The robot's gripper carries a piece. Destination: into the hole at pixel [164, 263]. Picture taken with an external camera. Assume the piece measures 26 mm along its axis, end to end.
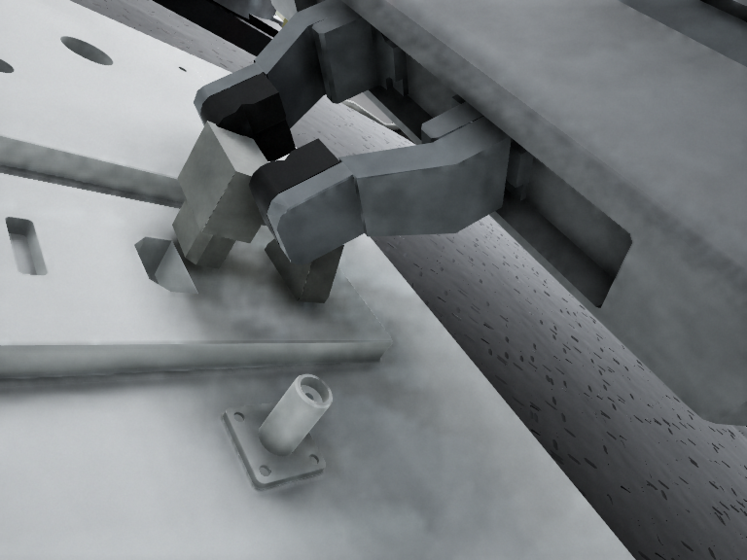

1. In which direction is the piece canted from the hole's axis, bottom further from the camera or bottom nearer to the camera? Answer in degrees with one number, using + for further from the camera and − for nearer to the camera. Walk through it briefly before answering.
If it were straight, the piece would be seen about 60° from end-on
It's seen about 60° from end-on
Its top leans 60 - 60 = 0°
Answer: 0

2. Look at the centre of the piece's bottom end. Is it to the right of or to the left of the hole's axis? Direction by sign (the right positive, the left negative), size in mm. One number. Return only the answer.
3.9

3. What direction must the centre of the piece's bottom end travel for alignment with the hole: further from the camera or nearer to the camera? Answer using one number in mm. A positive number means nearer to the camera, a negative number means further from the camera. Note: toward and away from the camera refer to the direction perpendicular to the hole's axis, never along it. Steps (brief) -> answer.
Bottom at (194, 243), hole at (164, 263)
Gap along the axis ≈ 2.8 mm
Pushed straight in, it lands at (189, 252)
Its miss has a component of 20.6 px further from the camera
Scale that way ≈ 2.3 px/mm
Offset = 20.6 / 2.3 = 9.0 mm
Answer: 9.0

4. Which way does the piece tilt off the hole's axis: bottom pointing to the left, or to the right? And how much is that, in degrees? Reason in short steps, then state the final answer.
Bottom at (194, 243)
20 mm back along its center line: (232, 176)
If it were straight, that would be at (231, 176)
The difference has a component of 1.3 px to the right
At about 4.68 px/mm, that's 1.3 / 4.68 = 0.3 mm
Its top leans asin(0.3 / 20) = 1° that way, so its bottom points to the left
Answer: Left, 1°

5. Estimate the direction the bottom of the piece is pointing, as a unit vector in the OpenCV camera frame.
[-0.56, 0.73, 0.39]

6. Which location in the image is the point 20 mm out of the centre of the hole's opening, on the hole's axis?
(201, 192)

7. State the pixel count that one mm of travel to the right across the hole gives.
4.7
